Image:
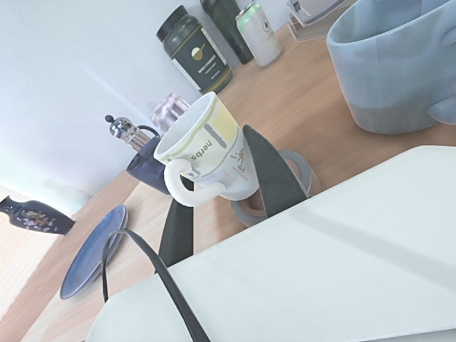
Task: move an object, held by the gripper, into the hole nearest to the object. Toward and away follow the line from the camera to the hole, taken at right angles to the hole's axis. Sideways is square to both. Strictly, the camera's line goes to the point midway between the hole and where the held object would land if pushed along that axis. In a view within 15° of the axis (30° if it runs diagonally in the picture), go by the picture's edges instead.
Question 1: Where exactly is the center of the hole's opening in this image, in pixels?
x=265, y=184

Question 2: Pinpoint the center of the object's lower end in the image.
x=245, y=181

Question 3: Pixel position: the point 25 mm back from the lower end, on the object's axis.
x=230, y=168

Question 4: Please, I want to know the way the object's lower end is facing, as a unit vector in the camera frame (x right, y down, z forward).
[0.64, 0.57, 0.51]

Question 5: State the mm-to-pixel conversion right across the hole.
1.0

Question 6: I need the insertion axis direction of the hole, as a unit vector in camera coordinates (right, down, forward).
[0.61, 0.57, 0.55]

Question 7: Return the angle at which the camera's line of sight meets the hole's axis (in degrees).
45 degrees

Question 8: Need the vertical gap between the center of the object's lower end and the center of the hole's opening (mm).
4 mm

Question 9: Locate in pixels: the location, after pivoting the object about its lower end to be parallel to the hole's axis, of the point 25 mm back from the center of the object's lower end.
x=231, y=168

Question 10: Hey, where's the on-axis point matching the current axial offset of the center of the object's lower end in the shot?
x=262, y=181

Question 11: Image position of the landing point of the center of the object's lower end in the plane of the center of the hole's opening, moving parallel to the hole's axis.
x=247, y=183

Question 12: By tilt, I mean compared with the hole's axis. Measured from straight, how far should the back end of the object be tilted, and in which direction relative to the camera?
2°, toward the camera

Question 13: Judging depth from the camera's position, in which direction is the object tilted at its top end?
Away from the camera's position

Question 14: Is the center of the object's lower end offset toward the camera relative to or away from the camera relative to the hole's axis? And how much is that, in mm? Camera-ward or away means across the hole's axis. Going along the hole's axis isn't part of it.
away, 19 mm

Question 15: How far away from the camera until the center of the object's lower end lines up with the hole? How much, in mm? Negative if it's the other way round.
-19

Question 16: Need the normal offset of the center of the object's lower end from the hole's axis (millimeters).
23 mm
